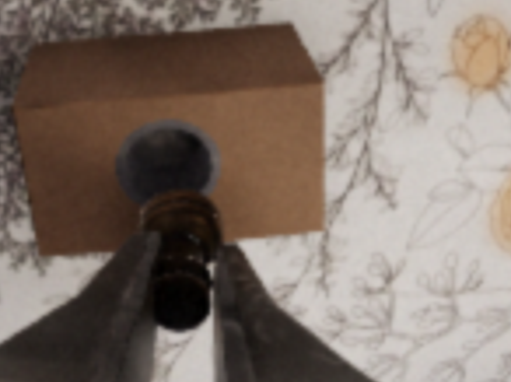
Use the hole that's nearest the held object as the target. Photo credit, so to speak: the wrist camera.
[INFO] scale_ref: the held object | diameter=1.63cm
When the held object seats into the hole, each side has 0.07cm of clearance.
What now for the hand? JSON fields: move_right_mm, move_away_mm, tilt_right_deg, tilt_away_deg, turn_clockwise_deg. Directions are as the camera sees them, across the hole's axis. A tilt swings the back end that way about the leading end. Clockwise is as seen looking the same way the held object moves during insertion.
{"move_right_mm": -1.6, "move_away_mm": -7.9, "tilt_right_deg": 4, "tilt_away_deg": -3, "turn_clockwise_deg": 0}
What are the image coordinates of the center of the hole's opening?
(168, 167)
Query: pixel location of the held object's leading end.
(181, 222)
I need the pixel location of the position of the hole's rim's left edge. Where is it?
(124, 170)
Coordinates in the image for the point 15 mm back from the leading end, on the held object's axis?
(180, 270)
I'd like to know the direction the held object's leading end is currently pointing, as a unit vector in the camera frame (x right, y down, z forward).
[-0.03, -0.35, 0.94]
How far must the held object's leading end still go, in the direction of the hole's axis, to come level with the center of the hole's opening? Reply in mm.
8.6 mm
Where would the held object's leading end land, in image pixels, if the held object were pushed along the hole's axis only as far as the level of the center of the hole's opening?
(179, 199)
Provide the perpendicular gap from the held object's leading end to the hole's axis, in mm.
8.1
